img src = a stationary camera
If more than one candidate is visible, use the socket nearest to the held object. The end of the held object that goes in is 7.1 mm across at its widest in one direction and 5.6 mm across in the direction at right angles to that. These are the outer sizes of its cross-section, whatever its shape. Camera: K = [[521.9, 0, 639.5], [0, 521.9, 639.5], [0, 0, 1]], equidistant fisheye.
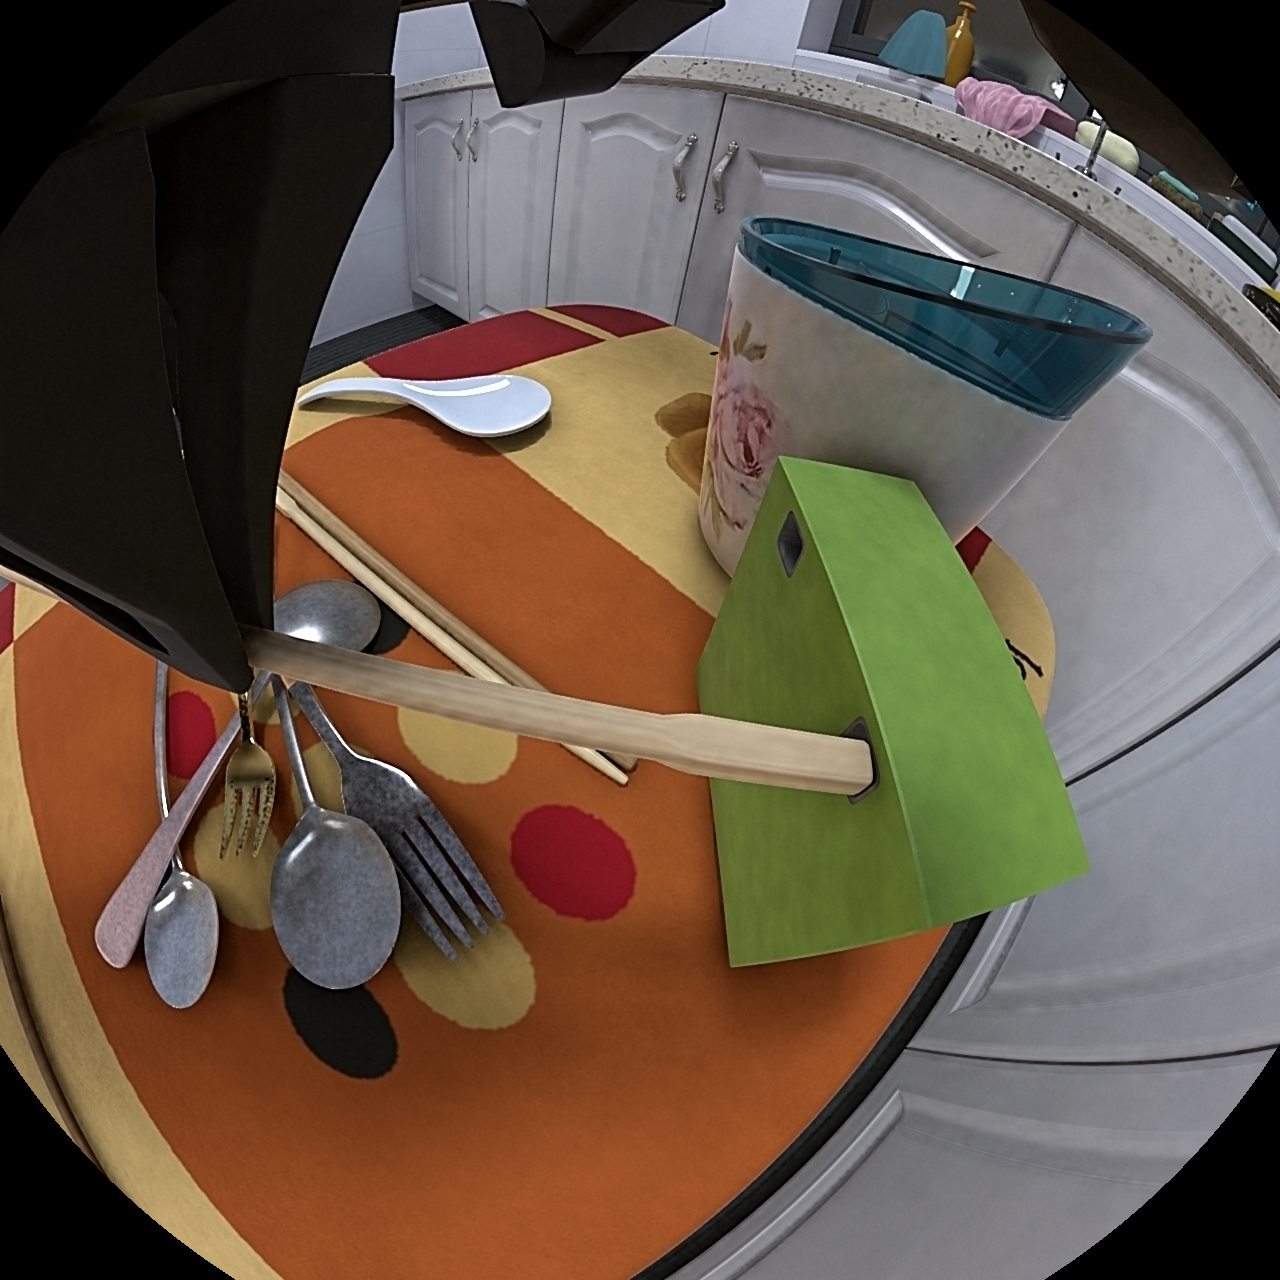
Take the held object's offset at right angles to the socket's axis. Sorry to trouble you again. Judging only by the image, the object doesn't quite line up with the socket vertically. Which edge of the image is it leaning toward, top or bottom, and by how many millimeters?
Bottom, 1.3 mm
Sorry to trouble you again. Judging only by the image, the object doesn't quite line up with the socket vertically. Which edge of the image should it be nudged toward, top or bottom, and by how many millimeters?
Top, 1.3 mm
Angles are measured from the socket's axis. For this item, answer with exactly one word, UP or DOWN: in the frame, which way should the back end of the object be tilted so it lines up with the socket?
DOWN
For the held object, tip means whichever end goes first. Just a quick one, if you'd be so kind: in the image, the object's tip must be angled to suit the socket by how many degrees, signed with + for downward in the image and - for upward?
-10°
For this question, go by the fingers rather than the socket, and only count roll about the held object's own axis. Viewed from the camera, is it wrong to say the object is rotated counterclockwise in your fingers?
No
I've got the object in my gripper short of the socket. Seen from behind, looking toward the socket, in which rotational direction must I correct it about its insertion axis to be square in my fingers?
Clockwise
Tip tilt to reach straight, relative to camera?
2° away from the camera.
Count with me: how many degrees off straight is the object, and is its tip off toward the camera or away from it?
2 degrees, toward the camera.
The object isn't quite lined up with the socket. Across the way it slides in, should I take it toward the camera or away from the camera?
away
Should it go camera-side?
No.
